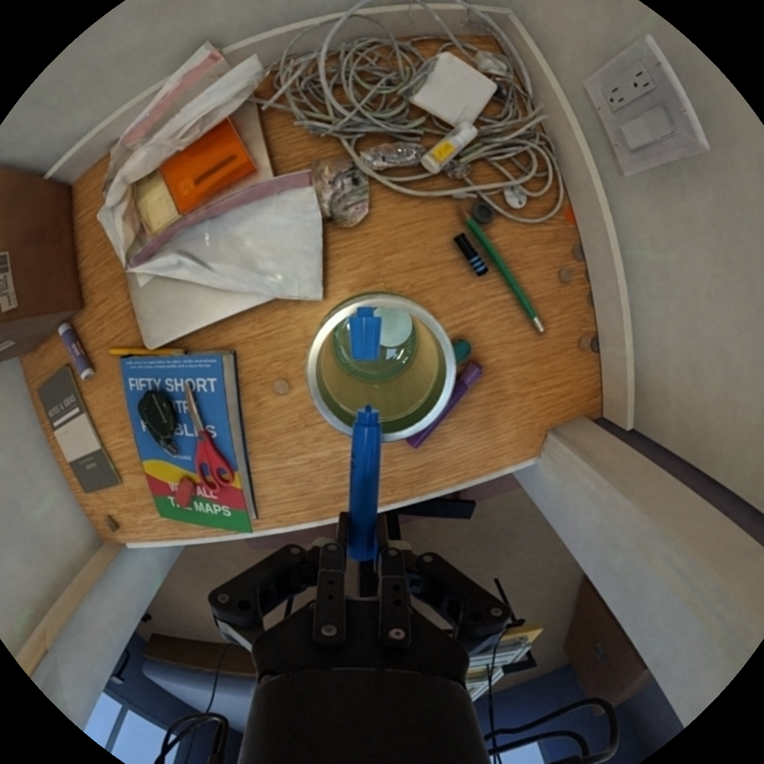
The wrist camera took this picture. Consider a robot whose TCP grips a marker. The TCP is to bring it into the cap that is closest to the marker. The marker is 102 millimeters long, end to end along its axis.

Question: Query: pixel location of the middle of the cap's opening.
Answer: [365, 358]
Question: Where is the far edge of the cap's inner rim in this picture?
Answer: [365, 357]
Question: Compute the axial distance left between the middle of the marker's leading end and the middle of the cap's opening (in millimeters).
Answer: 26.0 mm
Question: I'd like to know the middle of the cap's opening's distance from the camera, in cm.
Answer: 16.9 cm
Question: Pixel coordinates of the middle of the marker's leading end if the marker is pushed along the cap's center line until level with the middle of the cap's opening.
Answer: [368, 357]
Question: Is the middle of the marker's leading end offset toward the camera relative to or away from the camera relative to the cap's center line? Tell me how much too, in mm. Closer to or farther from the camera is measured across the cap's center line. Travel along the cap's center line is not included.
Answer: Unclear from this view: probably between 7.0 mm toward and 12.0 mm away. I'd look again from closer, or from another side.
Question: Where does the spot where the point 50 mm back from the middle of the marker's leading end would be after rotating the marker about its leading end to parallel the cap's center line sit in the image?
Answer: [369, 482]
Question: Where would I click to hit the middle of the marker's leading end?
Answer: [368, 404]
